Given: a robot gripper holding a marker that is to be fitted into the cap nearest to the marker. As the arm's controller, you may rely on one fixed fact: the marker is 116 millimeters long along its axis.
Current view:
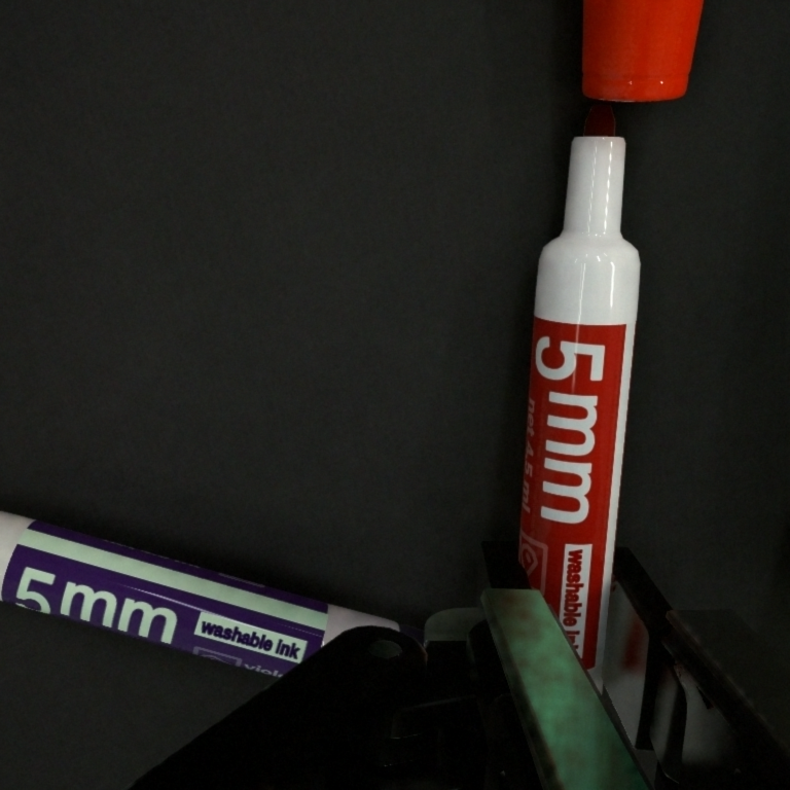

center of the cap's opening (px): (633, 94)
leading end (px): (601, 105)
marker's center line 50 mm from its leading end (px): (578, 399)
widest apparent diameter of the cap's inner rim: 90 px
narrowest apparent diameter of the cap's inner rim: 12 px
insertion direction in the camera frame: [-0.03, -0.89, -0.45]
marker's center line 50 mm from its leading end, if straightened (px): (578, 379)
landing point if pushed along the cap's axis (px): (602, 90)

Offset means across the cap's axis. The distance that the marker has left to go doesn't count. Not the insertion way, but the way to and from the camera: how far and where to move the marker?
5.8 mm closer to the camera

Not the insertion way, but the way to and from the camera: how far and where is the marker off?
5.8 mm too far from the camera

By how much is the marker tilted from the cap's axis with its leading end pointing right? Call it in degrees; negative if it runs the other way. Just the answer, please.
-0.5

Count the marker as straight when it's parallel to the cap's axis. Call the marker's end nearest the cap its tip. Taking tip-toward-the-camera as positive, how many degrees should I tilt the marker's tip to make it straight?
12.7 degrees

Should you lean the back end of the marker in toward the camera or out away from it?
away
